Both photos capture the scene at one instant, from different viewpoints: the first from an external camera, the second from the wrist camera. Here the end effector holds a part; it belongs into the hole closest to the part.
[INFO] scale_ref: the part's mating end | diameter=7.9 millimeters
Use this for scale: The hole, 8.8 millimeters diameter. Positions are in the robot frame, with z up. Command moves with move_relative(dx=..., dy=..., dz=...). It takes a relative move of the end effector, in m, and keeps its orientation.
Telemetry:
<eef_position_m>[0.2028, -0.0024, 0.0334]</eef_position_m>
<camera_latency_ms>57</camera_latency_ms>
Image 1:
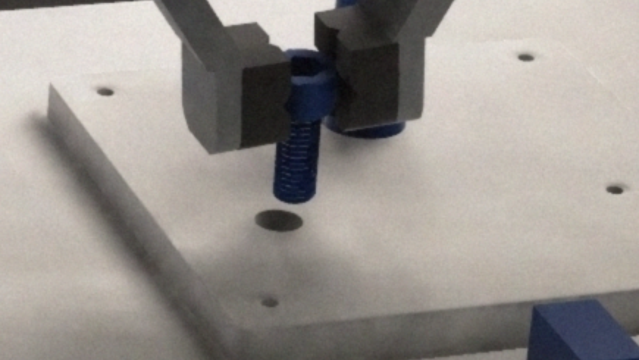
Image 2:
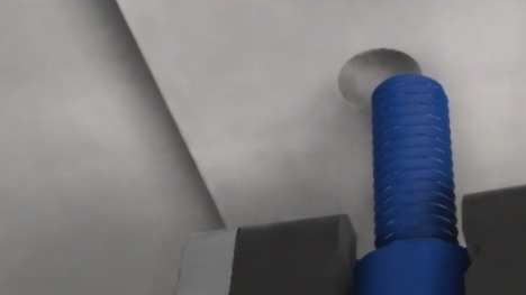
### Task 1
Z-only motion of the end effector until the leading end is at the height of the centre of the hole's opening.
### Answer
move_relative(dx=0.0000, dy=0.0000, dz=-0.0046)
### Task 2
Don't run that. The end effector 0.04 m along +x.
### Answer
move_relative(dx=0.0400, dy=0.0000, dz=0.0000)
